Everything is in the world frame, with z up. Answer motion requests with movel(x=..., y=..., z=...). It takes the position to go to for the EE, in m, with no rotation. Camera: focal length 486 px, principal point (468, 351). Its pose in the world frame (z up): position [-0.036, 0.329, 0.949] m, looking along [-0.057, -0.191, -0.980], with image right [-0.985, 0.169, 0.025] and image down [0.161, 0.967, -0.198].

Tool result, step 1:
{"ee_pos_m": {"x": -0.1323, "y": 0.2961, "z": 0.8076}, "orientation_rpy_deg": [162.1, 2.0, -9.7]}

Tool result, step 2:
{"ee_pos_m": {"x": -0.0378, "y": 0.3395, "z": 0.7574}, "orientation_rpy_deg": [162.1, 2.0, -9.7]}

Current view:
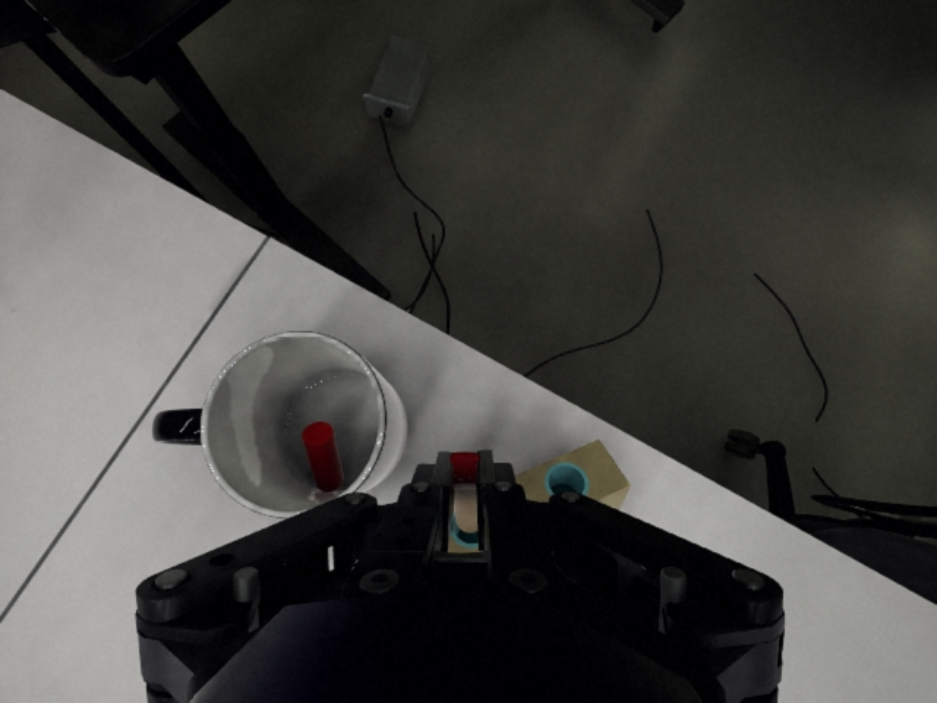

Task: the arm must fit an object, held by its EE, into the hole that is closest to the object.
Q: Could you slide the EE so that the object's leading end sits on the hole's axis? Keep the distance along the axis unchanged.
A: movel(x=-0.0381, y=0.3411, z=0.7582)
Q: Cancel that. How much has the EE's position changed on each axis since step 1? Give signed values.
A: {"x": 0.0945, "y": 0.0434, "z": -0.0502}
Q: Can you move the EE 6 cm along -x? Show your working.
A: Now at {"x": -0.0378, "y": 0.3395, "z": 0.7574}
Move by {"x": -0.0600, "y": 0.0000, "z": 0.0000}
x: -0.0378 - 0.0600 = -0.0978
y: 0.3395 + 0.0000 = 0.3395
z: 0.7574 + 0.0000 = 0.7574
So: movel(x=-0.0978, y=0.3395, z=0.7574)
